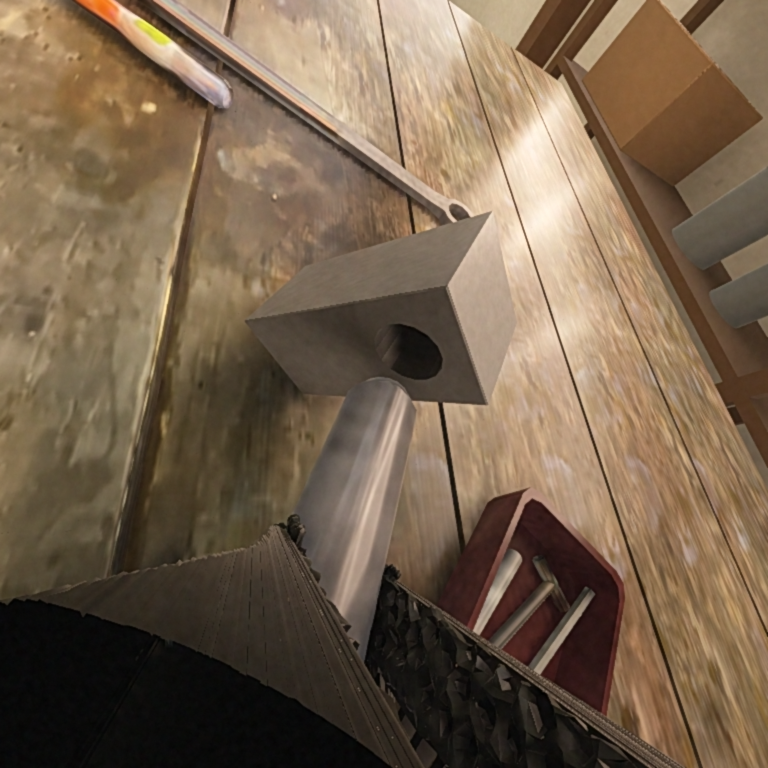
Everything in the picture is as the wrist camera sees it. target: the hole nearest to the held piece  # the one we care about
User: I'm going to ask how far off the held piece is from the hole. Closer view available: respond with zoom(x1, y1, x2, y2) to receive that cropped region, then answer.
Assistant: zoom(150, 280, 530, 660)
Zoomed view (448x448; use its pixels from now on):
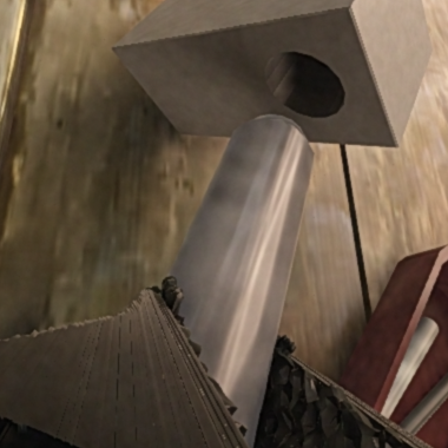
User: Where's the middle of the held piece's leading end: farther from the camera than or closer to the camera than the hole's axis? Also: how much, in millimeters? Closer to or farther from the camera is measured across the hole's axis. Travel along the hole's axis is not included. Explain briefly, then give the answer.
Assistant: Leading end at (277, 133), hole at (303, 86)
Gap along the axis ≈ 12.7 mm
Pushed straight in, it lands at (295, 103)
Its miss has a component of 18.2 px farther from the camera
Scale that way ≈ 2.13 px/mm
Offset = 18.2 / 2.13 = 8.5 mm
So: 8.5 mm farther
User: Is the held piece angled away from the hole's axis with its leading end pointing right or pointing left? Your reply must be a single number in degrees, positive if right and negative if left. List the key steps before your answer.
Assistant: Leading end at (277, 133)
50 mm back along its center line: (220, 306)
If it were straight, that would be at (177, 300)
The difference has a component of 37.7 px right
At about 4.87 px/mm, that's 37.7 / 4.87 = 7.7 mm
Its tail end leans asin(7.7 / 50) = 9° that way, so its leading end points left
So: -9
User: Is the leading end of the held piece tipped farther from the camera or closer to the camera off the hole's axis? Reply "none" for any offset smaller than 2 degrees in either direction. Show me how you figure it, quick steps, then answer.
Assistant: If it were straight, the held piece would be seen about 57° from end-on
It's seen about 45° from end-on
Its tail end leans 57 - 45 = 12° closer to the camera, so its leading end points farther from the camera
So: Farther
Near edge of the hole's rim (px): (319, 59)
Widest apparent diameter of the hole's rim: 87 px
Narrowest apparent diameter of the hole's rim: 57 px
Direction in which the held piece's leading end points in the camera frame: [0.23, -0.66, 0.72]
